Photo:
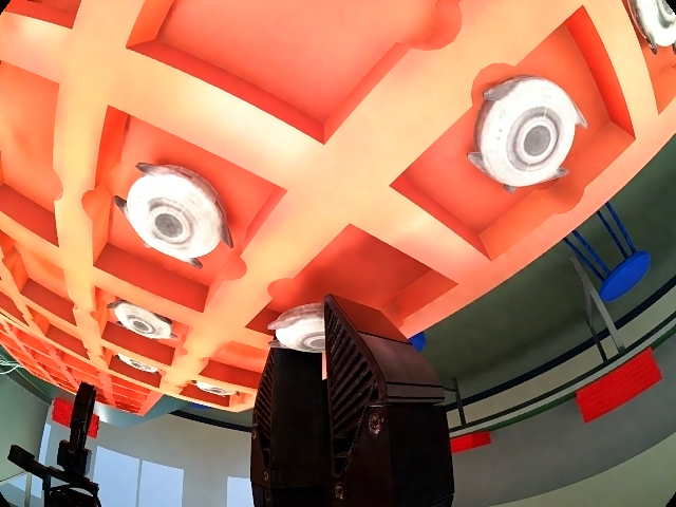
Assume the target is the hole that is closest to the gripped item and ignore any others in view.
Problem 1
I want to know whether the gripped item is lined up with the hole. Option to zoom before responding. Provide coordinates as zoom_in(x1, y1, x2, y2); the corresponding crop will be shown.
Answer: zoom_in(140, 70, 550, 480)
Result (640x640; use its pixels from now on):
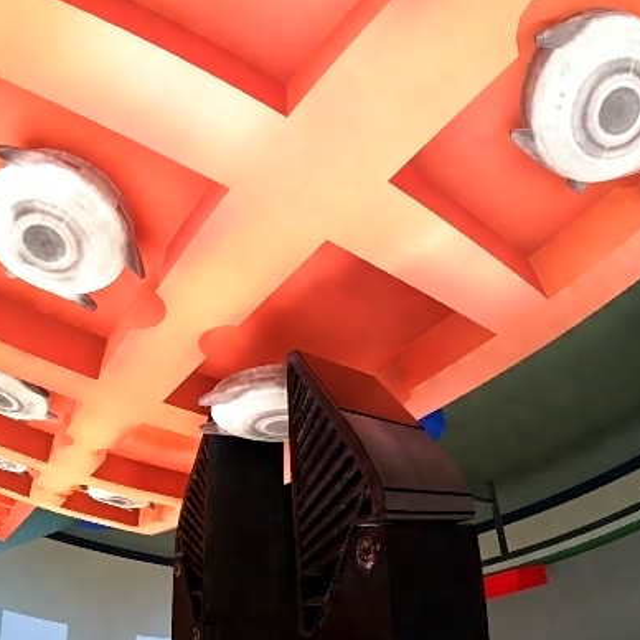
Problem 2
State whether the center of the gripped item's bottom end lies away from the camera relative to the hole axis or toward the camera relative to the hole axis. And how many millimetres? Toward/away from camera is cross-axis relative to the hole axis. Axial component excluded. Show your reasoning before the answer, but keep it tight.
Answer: Leading end at (285, 393), hole at (317, 373)
Gap along the axis ≈ 3.9 mm
Pushed straight in, it lands at (284, 381)
Its miss has a component of 6.2 px away from the camera
Scale that way ≈ 1.82 px/mm
Offset = 6.2 / 1.82 = 3.4 mm
Answer: away, 3.4 mm
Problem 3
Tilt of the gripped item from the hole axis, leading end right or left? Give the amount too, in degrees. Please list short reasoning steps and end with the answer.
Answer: Leading end at (285, 393)
10 mm back along its center line: (286, 425)
If it were straight, that would be at (285, 424)
The difference has a component of 0.9 px right
At about 3.64 px/mm, that's 0.9 / 3.64 = 0.2 mm
Its back end leans asin(0.2 / 10) = 1° that way, so its leading end points left
Answer: left, 1 degree
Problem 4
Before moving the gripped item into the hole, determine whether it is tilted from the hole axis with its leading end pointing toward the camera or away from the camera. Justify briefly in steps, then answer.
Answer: Leading end at (285, 393)
10 mm back along its center line: (286, 425)
If it were straight, that would be at (285, 424)
The difference has a component of 1.7 px away from the camera
At about 1.57 px/mm, that's 1.7 / 1.57 = 1.1 mm
Its back end leans asin(1.1 / 10) = 6° that way, so its leading end points toward the camera
Answer: toward
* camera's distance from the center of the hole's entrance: 12.8 cm
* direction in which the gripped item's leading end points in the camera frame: [-0.07, -0.79, 0.60]
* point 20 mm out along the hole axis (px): (322, 437)
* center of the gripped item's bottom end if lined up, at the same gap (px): (318, 385)
